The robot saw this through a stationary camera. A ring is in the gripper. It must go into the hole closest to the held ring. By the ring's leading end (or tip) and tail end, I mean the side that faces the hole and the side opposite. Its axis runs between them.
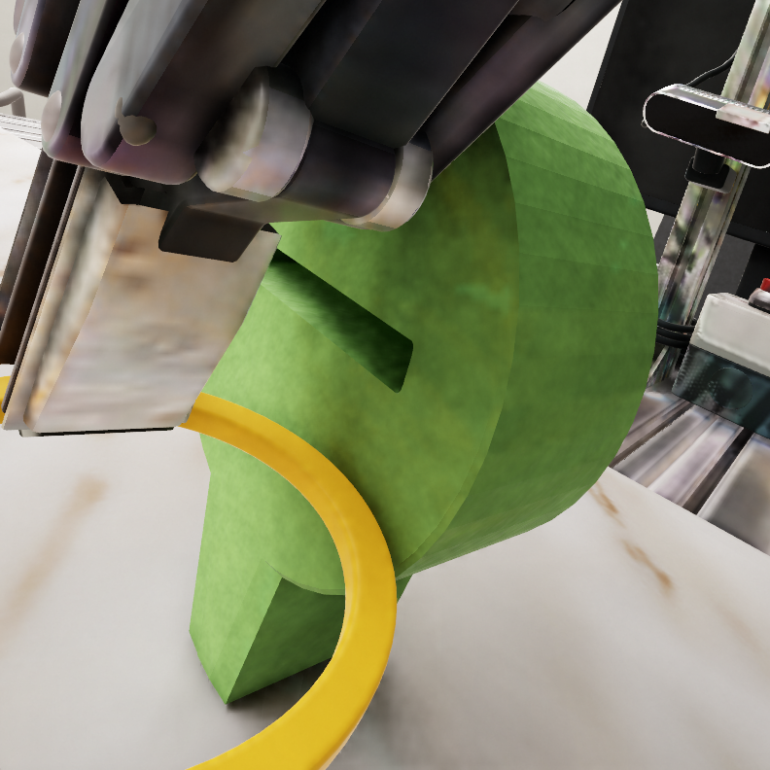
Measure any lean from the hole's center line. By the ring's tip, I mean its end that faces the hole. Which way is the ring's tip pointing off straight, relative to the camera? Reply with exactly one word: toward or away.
away

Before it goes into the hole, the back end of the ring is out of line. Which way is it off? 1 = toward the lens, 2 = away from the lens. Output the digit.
1

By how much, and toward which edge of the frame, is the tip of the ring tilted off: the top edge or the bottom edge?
4° toward the bottom edge

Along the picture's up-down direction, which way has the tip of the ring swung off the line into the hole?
Downward

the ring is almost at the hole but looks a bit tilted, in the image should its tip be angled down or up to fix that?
its tip should be angled up.

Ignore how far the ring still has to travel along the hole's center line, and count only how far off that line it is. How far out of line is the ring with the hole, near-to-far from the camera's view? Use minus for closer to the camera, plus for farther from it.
-16 mm

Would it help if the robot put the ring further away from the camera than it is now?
Yes

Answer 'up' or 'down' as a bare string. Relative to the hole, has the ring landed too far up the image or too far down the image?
down

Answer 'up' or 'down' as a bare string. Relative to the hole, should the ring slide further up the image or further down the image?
up

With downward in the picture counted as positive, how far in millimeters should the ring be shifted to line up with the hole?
-34 mm

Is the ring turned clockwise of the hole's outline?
Yes.
